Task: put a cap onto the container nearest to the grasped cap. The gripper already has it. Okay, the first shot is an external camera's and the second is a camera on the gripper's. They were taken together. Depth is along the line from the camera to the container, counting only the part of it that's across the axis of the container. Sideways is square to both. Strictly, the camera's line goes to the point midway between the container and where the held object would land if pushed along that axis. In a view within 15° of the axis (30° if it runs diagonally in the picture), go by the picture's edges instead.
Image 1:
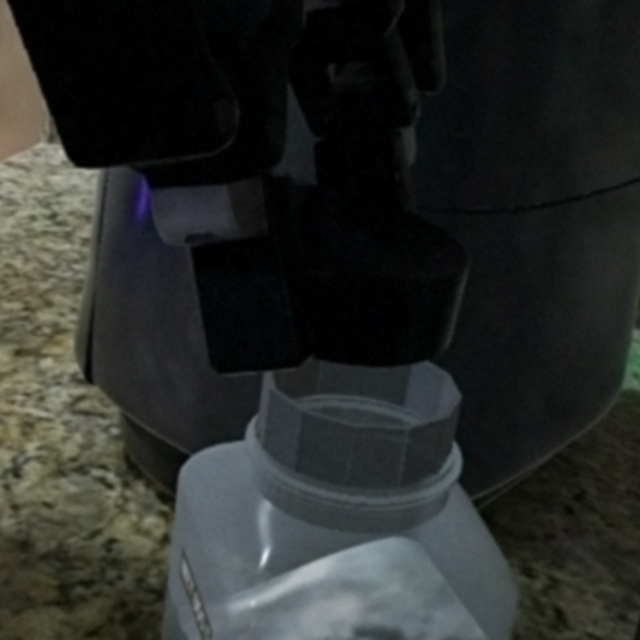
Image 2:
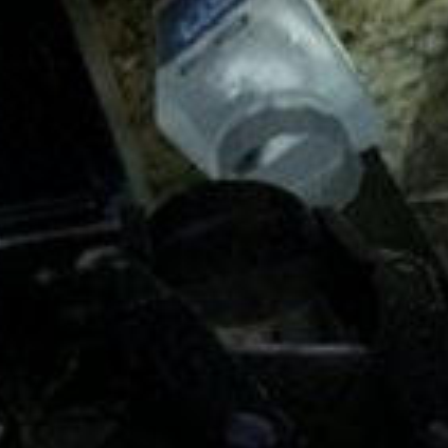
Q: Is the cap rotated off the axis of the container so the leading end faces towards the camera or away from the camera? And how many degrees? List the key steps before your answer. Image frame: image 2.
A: If it were straight, the cap would be seen about 48° from end-on
It's seen about 52° from end-on
Its rear end leans 52 - 48 = 4° away from the camera, so its leading end points towards the camera
Answer: Towards, 4°

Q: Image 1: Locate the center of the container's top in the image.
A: [363, 380]

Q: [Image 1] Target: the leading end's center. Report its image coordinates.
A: [329, 308]

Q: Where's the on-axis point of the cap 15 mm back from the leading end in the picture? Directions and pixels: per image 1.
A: [343, 246]

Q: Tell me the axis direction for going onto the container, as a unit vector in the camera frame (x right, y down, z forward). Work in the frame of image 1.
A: [-0.17, 0.93, 0.33]

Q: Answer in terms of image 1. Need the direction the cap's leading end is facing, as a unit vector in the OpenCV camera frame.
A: [-0.25, 0.91, 0.33]

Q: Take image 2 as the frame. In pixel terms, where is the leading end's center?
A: [226, 236]

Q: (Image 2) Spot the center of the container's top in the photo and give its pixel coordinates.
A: [290, 185]

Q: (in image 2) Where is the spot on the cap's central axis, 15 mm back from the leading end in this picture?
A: [231, 275]

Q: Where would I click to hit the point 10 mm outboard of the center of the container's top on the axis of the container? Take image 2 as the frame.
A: [296, 203]

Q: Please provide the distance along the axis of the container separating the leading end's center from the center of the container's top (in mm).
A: 27.5 mm

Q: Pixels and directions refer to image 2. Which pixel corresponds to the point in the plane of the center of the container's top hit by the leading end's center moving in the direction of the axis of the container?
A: [217, 182]

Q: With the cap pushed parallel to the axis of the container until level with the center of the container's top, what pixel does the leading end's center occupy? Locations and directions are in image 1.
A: [312, 419]

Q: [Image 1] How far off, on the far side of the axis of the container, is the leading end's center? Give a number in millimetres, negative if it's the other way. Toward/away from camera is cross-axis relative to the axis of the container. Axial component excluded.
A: -24.3

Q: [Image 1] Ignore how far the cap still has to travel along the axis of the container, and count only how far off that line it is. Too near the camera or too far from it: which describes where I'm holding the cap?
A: Too near the camera.

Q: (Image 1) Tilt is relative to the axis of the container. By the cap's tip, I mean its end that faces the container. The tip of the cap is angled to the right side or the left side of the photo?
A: It is angled to the left side.

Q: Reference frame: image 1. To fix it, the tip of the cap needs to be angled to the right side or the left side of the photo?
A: It needs to be angled to the right side.
